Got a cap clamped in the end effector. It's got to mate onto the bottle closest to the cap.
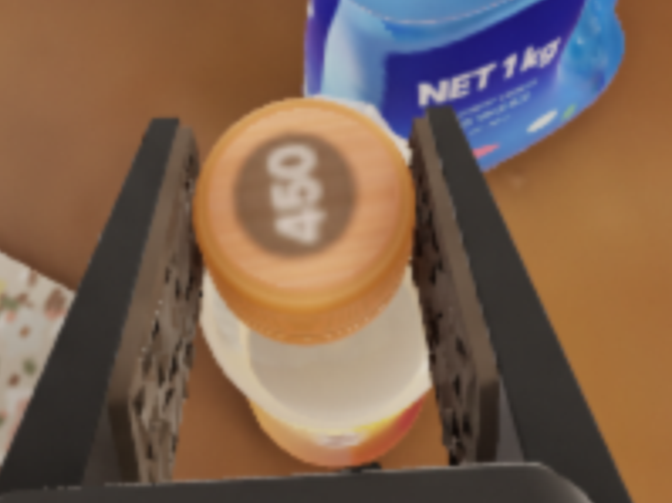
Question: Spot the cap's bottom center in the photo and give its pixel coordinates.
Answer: (308, 237)
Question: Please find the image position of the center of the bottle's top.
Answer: (329, 161)
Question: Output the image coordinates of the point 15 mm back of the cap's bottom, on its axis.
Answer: (304, 202)
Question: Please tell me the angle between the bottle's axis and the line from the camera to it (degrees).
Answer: 23°
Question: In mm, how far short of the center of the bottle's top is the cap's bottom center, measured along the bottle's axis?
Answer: 4.3 mm
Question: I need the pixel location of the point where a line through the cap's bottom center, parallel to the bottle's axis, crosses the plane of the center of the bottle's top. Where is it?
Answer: (309, 245)
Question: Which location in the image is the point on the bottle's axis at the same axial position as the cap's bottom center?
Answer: (329, 151)
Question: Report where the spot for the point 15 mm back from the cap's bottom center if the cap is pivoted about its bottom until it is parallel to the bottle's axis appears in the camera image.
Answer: (304, 203)
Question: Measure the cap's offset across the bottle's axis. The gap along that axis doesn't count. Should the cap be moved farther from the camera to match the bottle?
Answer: Yes
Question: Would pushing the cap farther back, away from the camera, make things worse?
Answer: No
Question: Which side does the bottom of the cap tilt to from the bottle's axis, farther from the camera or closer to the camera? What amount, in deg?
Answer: closer, 1°
